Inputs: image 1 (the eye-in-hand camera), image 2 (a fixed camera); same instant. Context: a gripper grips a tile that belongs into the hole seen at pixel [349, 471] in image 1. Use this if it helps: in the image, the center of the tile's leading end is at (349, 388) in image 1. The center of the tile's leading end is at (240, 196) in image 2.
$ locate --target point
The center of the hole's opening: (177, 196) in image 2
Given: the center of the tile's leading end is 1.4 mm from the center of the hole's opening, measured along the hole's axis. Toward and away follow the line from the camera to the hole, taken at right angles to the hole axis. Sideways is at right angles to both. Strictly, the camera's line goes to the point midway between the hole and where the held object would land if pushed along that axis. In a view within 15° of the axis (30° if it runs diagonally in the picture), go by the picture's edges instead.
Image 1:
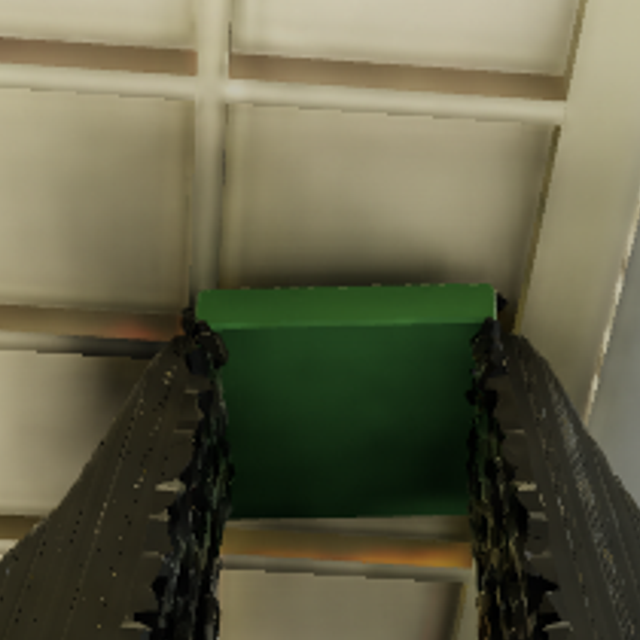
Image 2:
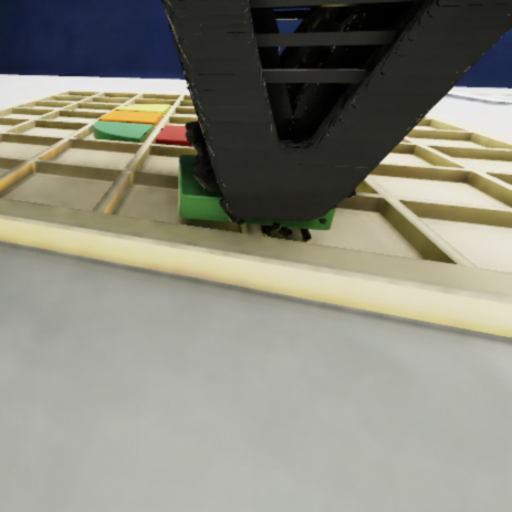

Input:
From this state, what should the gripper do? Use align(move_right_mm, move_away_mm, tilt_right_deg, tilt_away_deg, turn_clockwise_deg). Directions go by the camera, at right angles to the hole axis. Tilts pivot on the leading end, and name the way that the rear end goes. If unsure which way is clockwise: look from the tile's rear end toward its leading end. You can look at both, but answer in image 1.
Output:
align(0.2, 12.9, -1, 0, 6)

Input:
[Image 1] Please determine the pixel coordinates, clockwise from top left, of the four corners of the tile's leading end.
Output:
(196, 287), (494, 281), (488, 479), (219, 484)

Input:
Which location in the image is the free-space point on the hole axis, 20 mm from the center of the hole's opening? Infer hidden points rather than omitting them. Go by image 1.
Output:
(345, 636)

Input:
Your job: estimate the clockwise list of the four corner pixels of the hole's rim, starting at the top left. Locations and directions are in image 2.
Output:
(130, 171), (240, 182), (248, 234), (100, 213)

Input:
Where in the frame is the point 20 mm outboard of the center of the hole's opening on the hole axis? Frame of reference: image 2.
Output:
(186, 106)

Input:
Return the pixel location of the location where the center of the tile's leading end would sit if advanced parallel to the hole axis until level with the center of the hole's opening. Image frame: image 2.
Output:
(239, 202)

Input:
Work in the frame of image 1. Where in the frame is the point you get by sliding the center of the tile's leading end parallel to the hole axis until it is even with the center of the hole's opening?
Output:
(350, 377)

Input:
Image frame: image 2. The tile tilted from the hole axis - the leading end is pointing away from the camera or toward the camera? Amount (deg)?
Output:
Away, 1.3°
